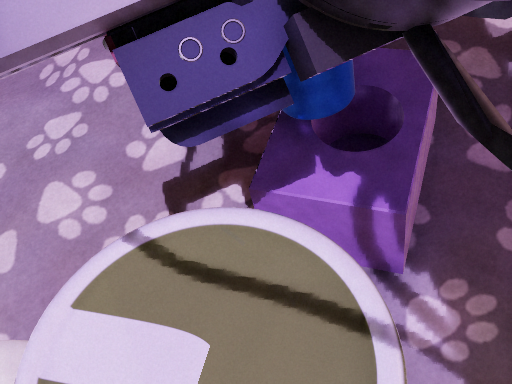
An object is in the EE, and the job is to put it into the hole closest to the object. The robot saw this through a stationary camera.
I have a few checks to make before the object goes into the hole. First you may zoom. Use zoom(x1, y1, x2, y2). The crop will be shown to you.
zoom(100, 0, 410, 310)
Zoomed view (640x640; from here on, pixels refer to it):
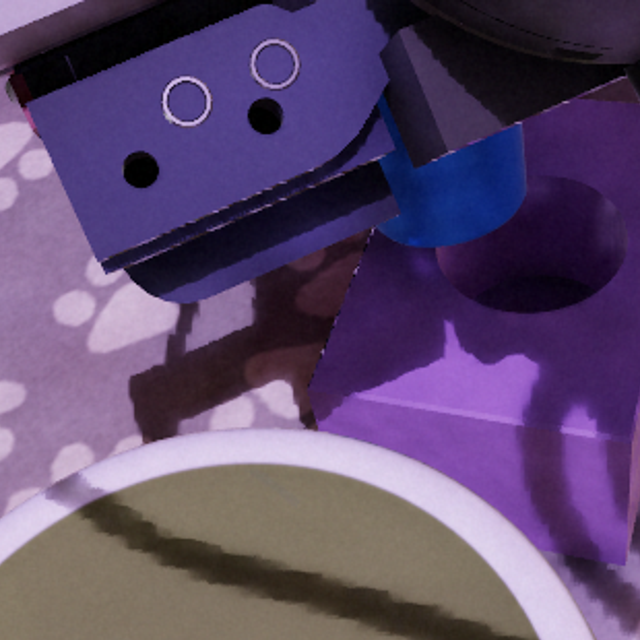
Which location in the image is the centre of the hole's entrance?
(530, 241)
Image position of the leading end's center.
(450, 207)
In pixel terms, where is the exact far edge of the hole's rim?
(523, 175)
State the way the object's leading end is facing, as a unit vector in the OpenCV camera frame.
[0.25, 0.76, 0.60]
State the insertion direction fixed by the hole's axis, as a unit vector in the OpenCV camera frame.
[0.17, 0.59, 0.79]
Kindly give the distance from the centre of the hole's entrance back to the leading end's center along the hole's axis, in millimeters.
5 mm
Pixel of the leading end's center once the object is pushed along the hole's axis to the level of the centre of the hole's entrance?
(453, 228)
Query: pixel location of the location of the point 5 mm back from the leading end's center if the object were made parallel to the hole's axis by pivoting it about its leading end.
(447, 186)
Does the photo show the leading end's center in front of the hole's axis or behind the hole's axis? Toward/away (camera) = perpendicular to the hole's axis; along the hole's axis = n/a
behind
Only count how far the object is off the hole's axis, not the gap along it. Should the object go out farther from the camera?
No
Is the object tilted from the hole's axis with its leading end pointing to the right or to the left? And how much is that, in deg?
right, 5°
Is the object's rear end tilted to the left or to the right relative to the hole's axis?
left
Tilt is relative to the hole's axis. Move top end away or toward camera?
toward
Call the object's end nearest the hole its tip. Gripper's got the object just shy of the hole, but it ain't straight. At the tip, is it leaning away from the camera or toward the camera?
Toward
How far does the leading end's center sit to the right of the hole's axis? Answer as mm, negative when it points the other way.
-13
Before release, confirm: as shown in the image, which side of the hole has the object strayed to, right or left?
Left
